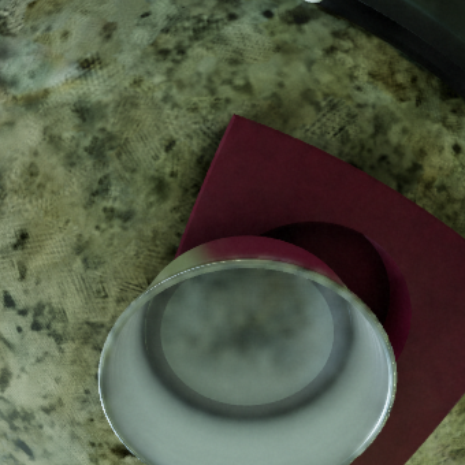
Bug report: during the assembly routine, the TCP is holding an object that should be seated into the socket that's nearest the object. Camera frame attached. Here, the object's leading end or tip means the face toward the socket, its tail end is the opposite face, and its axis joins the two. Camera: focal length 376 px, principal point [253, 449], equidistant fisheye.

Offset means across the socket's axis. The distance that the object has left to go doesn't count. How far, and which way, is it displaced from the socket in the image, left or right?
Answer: 17.0 mm left
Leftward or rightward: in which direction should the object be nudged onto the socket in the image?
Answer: Rightward
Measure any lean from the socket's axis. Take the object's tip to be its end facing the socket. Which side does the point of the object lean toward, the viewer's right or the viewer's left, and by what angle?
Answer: The viewer's right, 2°
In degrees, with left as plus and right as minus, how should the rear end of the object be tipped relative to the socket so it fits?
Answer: -2°
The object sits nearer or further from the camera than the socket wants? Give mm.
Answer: Nearer, 4.4 mm.
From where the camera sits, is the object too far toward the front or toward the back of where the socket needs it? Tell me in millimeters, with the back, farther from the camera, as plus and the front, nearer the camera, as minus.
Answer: -4.4 mm
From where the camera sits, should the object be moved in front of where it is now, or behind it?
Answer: behind
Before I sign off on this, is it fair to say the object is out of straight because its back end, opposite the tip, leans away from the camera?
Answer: Yes
